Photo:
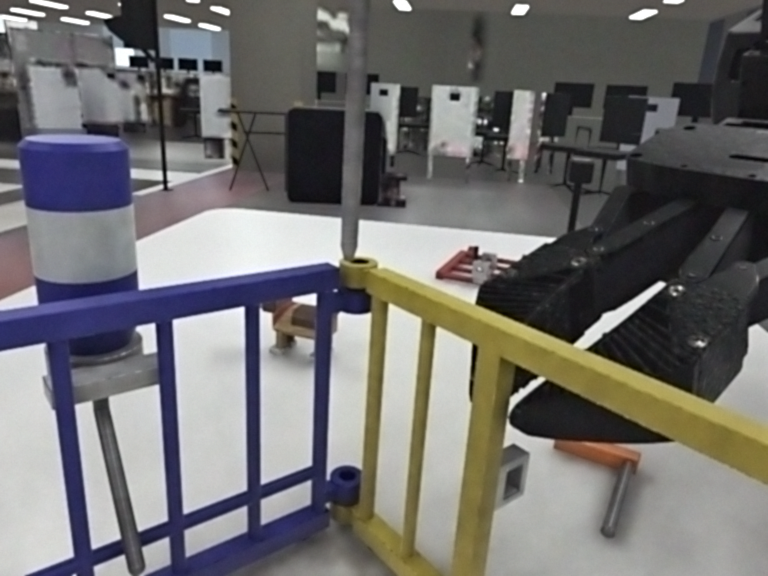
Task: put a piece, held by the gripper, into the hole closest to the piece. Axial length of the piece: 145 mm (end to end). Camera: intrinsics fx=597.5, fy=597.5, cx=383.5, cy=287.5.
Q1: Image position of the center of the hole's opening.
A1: [358, 261]

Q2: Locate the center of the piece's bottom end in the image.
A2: [348, 259]

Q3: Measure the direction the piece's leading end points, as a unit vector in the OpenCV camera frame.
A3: [-0.07, 0.90, 0.42]

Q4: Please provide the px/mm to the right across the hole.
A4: 2.8

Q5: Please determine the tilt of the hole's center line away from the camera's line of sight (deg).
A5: 73.9°

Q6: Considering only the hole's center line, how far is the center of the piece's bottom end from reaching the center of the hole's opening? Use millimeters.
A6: 1.9 mm

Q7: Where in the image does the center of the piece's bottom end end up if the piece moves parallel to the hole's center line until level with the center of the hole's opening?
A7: [348, 265]

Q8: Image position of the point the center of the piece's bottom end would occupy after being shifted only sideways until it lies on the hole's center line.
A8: [359, 256]

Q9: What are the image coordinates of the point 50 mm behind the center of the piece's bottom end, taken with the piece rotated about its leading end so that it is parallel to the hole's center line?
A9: [355, 108]

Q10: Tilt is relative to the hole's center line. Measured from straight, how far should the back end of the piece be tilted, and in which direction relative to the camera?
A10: 6.4°, away from the camera

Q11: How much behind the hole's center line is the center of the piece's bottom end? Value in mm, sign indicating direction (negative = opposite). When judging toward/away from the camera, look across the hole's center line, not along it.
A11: -5.5

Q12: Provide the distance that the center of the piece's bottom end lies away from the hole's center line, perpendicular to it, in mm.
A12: 6.6 mm
